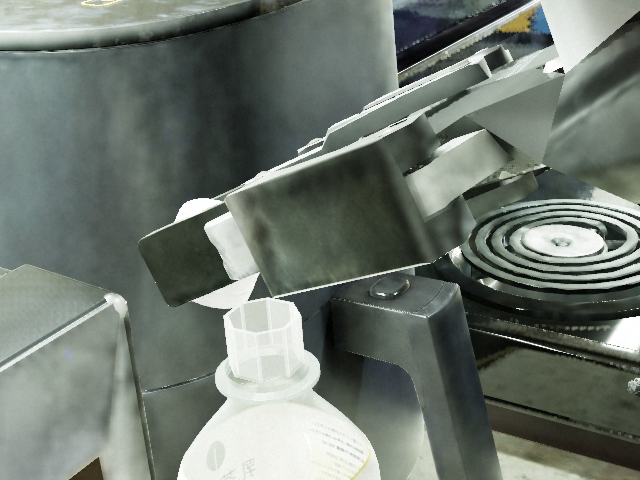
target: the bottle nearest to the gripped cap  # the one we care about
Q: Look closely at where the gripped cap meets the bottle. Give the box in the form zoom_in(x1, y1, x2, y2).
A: zoom_in(40, 120, 350, 430)
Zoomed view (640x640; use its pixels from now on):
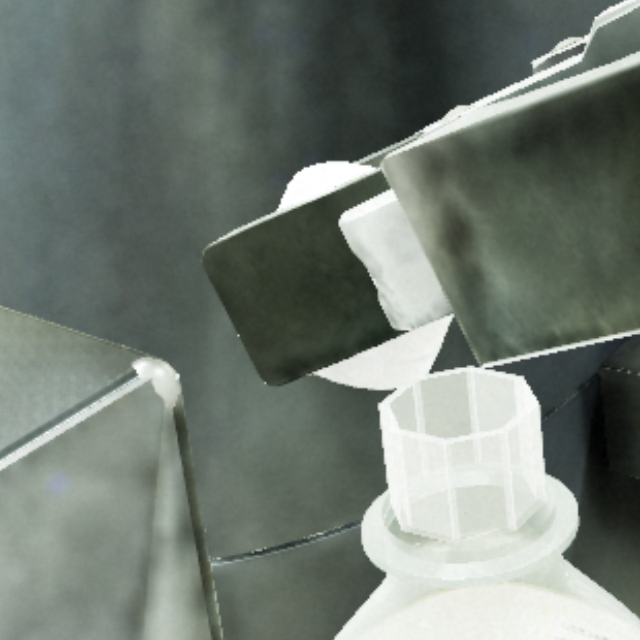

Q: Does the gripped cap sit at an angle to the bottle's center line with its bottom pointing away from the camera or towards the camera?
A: away

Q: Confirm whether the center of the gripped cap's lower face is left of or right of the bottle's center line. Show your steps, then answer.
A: Bottom at (337, 327), bottle at (458, 403)
Gap along the axis ≈ 15.2 mm
Pushed straight on, it lands at (349, 419)
Its miss has a component of 110.0 px left
Scale that way ≈ 6.81 px/mm
Offset = 110.0 / 6.81 = 16.2 mm
So: left

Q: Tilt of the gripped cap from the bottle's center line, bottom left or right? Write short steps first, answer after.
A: Bottom at (337, 327)
10 mm back along its center line: (362, 271)
If it were straight, that would be at (329, 264)
The difference has a component of 31.9 px right
At about 7.1 px/mm, that's 31.9 / 7.1 = 4.5 mm
Its top leans asin(4.5 / 10) = 27° that way, so its bottom points left
So: left
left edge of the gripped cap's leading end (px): (240, 299)
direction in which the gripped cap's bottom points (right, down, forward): [-0.40, 0.81, 0.42]
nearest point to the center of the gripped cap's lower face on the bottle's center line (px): (448, 311)
